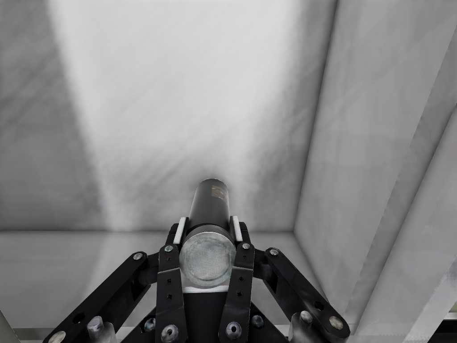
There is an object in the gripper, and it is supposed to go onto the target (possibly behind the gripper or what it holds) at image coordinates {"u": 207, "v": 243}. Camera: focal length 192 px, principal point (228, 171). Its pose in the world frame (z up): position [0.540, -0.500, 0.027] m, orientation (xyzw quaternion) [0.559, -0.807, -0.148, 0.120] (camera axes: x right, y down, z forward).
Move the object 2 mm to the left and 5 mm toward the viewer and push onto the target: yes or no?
No. That move goes the wrong way. Swing the object's tail end 15° away from the viewer, pivoting on its leading end. Move the object 2 mm to the left and 5 mm away from the viewer. Then guide it straight on.
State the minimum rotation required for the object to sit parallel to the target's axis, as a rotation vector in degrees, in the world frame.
[-7, -14, 0]
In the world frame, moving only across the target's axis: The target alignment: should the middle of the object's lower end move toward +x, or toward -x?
-x
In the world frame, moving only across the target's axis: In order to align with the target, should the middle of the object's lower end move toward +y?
Yes
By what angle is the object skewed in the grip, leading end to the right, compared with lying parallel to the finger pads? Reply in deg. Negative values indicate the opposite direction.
+1
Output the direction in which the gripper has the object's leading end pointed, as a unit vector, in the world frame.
[-0.23, 0.11, -0.97]
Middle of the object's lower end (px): (208, 250)
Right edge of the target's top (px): (231, 244)
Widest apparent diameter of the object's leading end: 53 px
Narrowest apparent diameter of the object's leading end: 49 px
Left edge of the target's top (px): (182, 241)
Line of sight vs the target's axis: 42°
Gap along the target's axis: 13 mm
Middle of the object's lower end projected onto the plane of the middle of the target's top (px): (209, 238)
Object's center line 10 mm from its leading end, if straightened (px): (207, 260)
